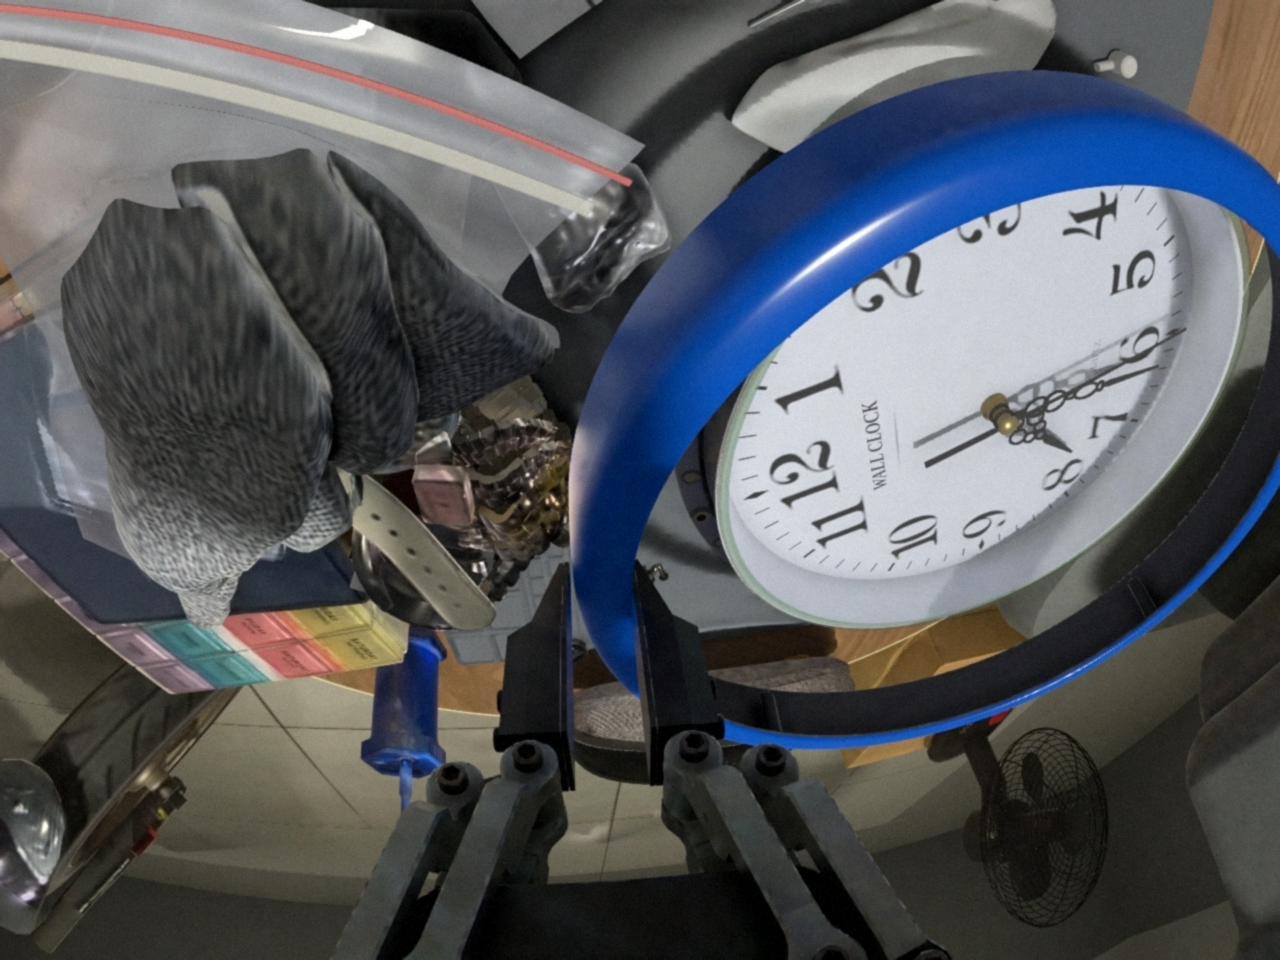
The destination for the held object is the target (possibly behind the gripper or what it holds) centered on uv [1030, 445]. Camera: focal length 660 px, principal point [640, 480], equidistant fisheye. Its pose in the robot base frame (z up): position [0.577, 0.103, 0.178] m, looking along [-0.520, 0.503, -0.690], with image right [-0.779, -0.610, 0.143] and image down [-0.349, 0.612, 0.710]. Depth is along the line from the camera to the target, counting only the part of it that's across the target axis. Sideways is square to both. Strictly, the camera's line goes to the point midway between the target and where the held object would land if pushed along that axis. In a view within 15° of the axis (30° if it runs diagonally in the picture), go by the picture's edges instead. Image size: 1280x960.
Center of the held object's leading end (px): [982, 492]
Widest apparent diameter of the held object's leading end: 769 px
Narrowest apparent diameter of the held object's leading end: 540 px
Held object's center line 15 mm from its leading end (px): [1002, 528]
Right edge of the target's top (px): [1252, 259]
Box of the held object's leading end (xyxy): [572, 74, 1274, 693]
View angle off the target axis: 58°
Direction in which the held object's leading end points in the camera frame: [-0.07, -0.69, 0.72]
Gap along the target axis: 17.5 mm
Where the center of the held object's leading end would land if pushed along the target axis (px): [958, 452]
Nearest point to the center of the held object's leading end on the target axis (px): [1056, 481]
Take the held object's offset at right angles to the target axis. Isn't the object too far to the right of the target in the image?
No
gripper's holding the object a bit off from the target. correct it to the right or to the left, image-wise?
to the right
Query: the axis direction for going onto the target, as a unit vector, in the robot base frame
[0.00, 0.00, -1.00]
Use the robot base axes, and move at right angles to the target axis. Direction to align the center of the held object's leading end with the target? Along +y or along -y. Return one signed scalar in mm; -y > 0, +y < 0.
19.2
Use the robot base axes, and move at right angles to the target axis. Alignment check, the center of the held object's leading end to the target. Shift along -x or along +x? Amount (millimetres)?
25.1 mm -x
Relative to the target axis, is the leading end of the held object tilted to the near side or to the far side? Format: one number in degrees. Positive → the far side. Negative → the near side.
4
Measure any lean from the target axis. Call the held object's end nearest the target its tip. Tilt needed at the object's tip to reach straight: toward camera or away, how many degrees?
Toward, 4°
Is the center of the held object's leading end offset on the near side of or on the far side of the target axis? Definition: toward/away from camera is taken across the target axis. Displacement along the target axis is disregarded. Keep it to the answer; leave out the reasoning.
Near side
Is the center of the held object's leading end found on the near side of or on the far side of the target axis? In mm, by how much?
22.8 mm to the near side
